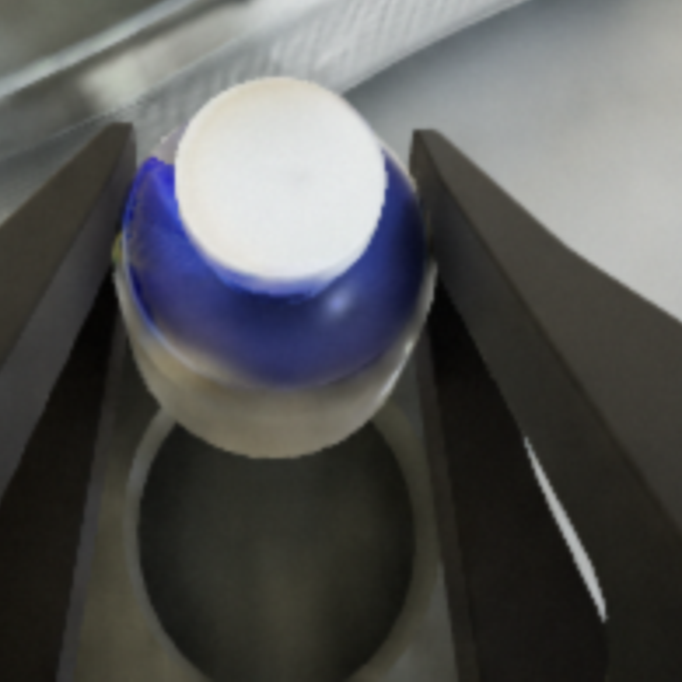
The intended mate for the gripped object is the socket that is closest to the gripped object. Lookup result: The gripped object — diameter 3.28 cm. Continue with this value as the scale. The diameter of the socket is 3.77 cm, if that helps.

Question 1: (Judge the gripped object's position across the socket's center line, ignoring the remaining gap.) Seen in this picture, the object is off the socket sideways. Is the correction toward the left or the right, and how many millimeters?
Toward the right, 2.1 mm

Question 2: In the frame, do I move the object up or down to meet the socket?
down

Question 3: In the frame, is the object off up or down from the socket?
up

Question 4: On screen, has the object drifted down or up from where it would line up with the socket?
Up

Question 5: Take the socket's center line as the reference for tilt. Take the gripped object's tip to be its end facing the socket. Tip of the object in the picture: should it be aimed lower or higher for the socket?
higher
